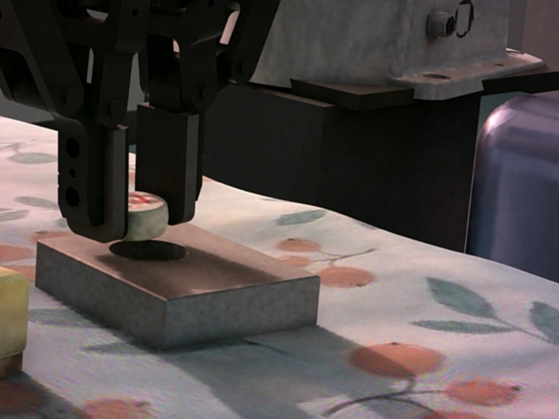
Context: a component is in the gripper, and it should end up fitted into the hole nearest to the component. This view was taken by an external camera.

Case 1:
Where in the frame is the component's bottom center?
(129, 230)

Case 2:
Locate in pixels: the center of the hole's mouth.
(149, 250)

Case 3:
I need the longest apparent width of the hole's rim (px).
80 px

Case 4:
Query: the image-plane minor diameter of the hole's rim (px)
21 px

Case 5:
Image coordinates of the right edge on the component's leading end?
(166, 231)

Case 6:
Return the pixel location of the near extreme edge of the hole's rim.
(148, 261)

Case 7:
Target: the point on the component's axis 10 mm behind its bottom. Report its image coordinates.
(130, 201)

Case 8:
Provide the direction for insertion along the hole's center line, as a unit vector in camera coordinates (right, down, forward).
[-0.08, 0.97, 0.24]

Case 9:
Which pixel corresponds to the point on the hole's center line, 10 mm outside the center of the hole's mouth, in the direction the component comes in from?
(151, 220)

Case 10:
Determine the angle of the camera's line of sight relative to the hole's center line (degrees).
74°

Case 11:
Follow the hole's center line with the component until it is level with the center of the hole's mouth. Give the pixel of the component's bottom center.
(128, 242)

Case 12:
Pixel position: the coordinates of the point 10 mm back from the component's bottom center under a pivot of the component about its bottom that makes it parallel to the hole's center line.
(131, 200)

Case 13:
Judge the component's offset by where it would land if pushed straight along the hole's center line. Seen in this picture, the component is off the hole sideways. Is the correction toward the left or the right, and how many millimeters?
Toward the right, 6.7 mm

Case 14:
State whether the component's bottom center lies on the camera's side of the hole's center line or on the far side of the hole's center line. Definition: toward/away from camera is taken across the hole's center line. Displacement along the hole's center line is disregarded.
far side

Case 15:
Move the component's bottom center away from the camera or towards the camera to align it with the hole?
towards

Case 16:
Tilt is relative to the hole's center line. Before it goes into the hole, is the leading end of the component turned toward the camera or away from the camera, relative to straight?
away

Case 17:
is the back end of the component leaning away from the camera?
no

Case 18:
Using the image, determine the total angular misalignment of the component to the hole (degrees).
4°
